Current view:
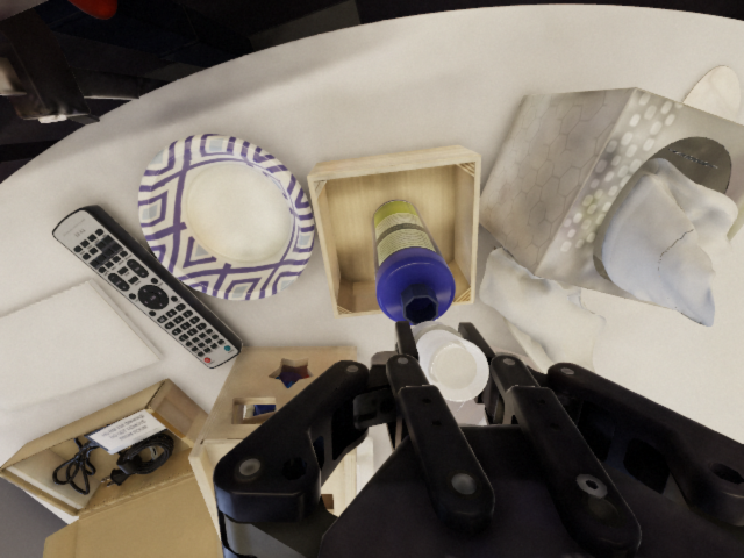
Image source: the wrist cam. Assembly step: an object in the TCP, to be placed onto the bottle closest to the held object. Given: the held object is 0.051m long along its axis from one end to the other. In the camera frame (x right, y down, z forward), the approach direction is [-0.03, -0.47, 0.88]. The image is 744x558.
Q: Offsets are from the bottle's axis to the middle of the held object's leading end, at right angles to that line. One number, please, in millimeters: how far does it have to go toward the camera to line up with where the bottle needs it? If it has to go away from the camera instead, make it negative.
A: +2.1 mm
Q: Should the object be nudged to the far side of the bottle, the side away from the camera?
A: No
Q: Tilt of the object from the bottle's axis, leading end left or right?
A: left
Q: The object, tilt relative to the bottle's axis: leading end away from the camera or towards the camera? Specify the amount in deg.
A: away, 30 deg
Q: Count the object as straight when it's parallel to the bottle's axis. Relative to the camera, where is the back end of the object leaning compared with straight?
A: Toward the camera
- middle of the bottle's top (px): [421, 310]
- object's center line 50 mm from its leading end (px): [458, 370]
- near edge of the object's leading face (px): [421, 322]
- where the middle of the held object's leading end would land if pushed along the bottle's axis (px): [421, 313]
